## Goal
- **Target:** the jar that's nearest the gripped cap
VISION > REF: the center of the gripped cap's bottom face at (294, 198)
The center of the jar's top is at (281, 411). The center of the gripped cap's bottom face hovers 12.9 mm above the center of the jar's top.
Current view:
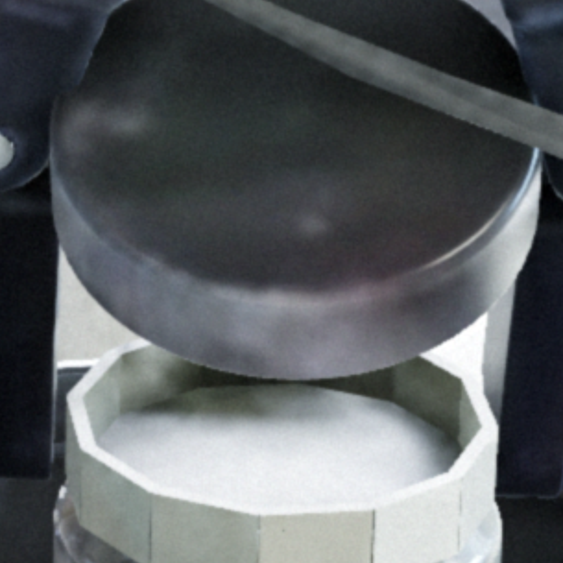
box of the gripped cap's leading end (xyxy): [53, 26, 536, 381]
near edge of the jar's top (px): (277, 515)
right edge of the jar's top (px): (497, 419)
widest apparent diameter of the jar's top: 427 px
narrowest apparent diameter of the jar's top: 199 px
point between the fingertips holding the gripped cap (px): (268, 436)
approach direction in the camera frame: [0.00, 0.90, 0.44]
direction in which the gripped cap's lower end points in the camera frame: [0.04, 0.67, 0.74]
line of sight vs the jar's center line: 62°
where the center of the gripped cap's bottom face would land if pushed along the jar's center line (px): (290, 323)

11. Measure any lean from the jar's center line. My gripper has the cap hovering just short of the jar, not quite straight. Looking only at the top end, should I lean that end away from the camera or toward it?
Away from the camera.

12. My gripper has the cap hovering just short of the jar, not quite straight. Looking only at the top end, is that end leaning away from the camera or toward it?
Toward the camera.

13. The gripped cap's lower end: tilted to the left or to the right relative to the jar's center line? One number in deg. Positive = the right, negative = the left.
+1

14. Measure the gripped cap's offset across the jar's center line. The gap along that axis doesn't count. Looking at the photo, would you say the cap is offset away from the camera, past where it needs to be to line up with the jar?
Yes

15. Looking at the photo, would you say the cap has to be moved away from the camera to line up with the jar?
No

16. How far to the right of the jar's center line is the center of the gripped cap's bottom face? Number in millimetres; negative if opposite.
+1
